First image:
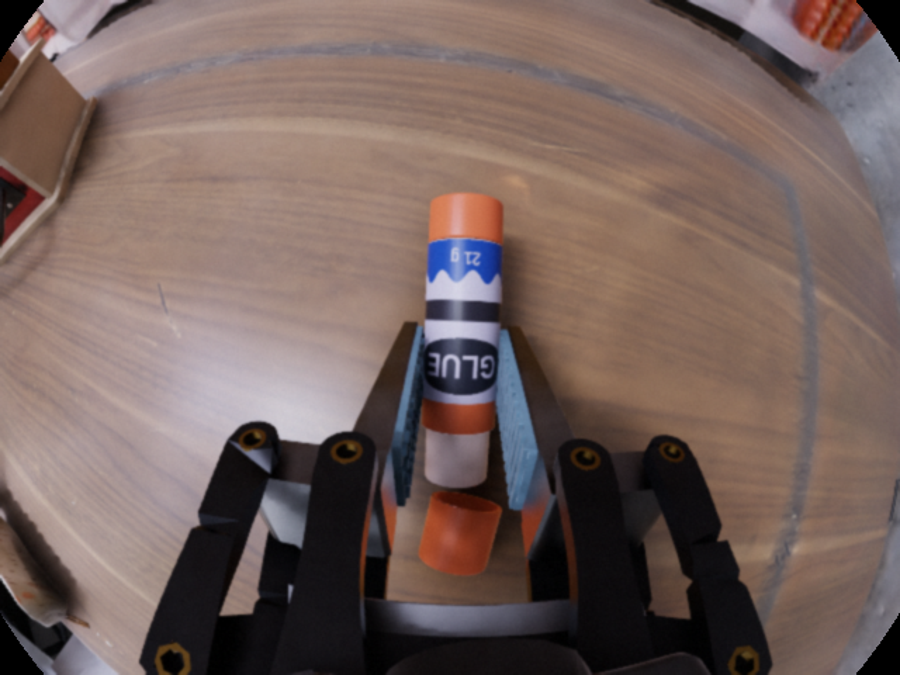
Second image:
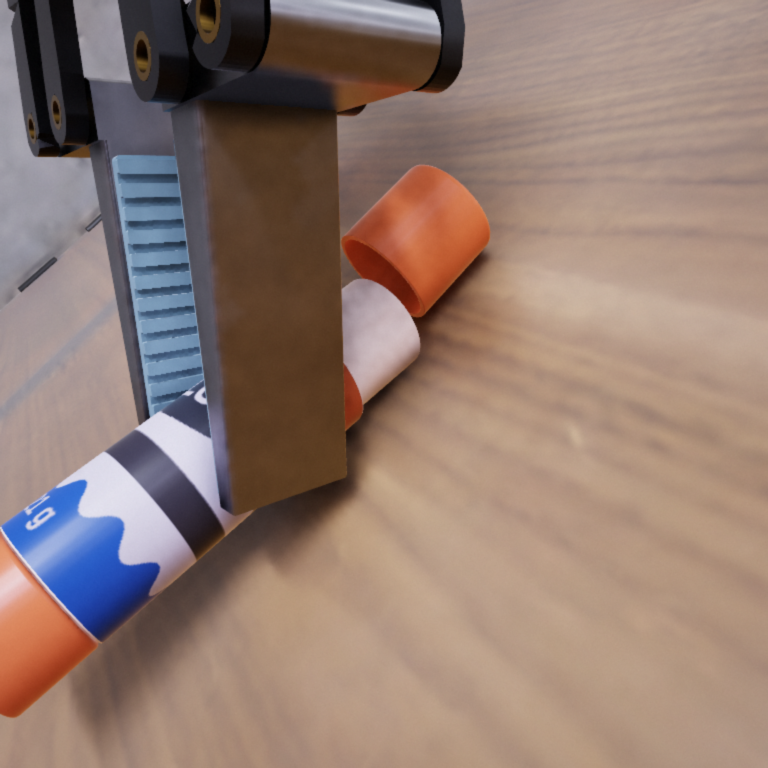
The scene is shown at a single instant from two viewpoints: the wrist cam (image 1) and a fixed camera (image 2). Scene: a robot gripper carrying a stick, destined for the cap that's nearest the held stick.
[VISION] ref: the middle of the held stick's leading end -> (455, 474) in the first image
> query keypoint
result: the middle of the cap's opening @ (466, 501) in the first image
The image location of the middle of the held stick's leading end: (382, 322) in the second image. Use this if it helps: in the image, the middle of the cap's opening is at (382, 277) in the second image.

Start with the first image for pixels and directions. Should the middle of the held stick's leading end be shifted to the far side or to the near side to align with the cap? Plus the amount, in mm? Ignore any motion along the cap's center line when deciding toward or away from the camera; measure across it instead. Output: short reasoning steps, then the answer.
The first image: leading end at (455, 474), cap at (466, 501)
The second image: leading end at (382, 322), cap at (382, 277)
Let g be the gap along the axis, d the offset away from the first image's camera, and s the offset to the right in the first image
s ≈ -6.2 mm
In the first image it looks 9.0 mm out along the axis: 0.97 g + 0.22 d + 0.01 s = 9.0
In the second image it looks 6.9 mm across the axis (right is positive): 0.83 d - 0.55 s = 6.9
Solving: g = 8.4 mm, d = 4.2 mm
Final answer: Near side, 4.2 mm

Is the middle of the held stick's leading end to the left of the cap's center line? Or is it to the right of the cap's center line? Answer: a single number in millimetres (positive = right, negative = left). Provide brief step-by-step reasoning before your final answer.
Leading end at (455, 474), cap at (466, 501)
Gap along the axis ≈ 8.3 mm
Pushed straight in, it lands at (450, 495)
Its miss has a component of 17.0 px left
Scale that way ≈ 2.72 px/mm
Offset = 17.0 / 2.72 = 6.2 mm
Final answer: -6.2

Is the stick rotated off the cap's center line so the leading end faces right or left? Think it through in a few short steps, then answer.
Leading end at (455, 474)
50 mm back along its center line: (461, 340)
If it were straight, that would be at (484, 346)
The difference has a component of 21.0 px left
At about 2.73 px/mm, that's 21.0 / 2.73 = 7.7 mm
Its rear end leans asin(7.7 / 50) = 9° that way, so its leading end points right
Final answer: Right

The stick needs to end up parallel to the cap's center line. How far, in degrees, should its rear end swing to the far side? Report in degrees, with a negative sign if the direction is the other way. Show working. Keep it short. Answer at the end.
If it were straight, the stick would be seen about 81° from end-on
It's seen about 66° from end-on
Its rear end leans 81 - 66 = 15° to the near side, so its leading end points to the far side
Final answer: +15

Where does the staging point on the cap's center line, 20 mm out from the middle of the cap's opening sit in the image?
(479, 449)

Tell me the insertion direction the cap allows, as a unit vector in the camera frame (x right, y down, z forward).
[-0.22, 0.95, -0.20]

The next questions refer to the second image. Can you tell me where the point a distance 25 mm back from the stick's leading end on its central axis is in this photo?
(302, 386)

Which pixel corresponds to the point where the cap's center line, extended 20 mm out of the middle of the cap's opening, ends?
(323, 339)

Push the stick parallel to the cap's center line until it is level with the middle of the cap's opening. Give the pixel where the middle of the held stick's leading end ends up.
(406, 296)
